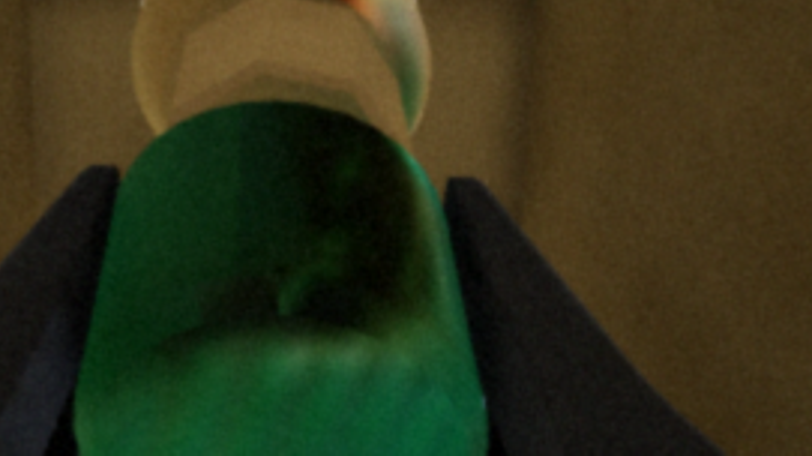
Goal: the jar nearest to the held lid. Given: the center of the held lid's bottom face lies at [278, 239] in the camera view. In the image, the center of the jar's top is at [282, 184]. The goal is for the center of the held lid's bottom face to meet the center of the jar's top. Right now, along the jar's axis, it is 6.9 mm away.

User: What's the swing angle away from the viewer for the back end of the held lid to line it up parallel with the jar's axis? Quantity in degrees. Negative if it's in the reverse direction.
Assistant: -8

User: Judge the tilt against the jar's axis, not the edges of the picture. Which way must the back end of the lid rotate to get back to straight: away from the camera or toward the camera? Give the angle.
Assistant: Toward the camera, 8°

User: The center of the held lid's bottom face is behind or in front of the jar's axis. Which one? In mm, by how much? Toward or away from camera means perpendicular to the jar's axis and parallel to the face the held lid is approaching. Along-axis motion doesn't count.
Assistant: Behind, 1.7 mm
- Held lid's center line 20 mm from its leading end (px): [274, 423]
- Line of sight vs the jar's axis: 31°
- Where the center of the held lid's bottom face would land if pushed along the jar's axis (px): [279, 198]
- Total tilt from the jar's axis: 8°
